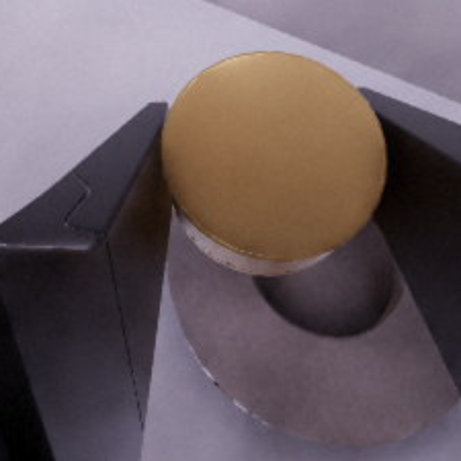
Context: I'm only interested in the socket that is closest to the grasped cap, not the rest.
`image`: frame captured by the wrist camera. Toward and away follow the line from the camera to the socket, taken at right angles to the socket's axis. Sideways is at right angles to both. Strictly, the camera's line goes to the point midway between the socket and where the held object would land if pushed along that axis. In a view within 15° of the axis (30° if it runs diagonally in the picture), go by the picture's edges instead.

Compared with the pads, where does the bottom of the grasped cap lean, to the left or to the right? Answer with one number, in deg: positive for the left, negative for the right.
0
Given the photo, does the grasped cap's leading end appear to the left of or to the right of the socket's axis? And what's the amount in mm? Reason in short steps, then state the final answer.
Bottom at (261, 180), socket at (324, 250)
Gap along the axis ≈ 30.4 mm
Pushed straight in, it lands at (251, 223)
Its miss has a component of 78.2 px to the left
Scale that way ≈ 4.12 px/mm
Offset = 78.2 / 4.12 = 19.0 mm
=> Left, 19.0 mm
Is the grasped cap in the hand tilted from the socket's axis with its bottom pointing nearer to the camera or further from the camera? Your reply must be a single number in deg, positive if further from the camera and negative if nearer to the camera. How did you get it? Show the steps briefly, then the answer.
If it were straight, the grasped cap would be seen about 22° from end-on
It's seen about 16° from end-on
Its rear end leans 22 - 16 = 6° nearer to the camera, so its bottom points further from the camera
=> 6
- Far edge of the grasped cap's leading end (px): (300, 107)
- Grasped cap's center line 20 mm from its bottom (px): (270, 150)
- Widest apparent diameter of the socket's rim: 172 px
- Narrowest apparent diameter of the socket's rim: 149 px
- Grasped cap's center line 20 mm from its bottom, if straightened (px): (271, 139)
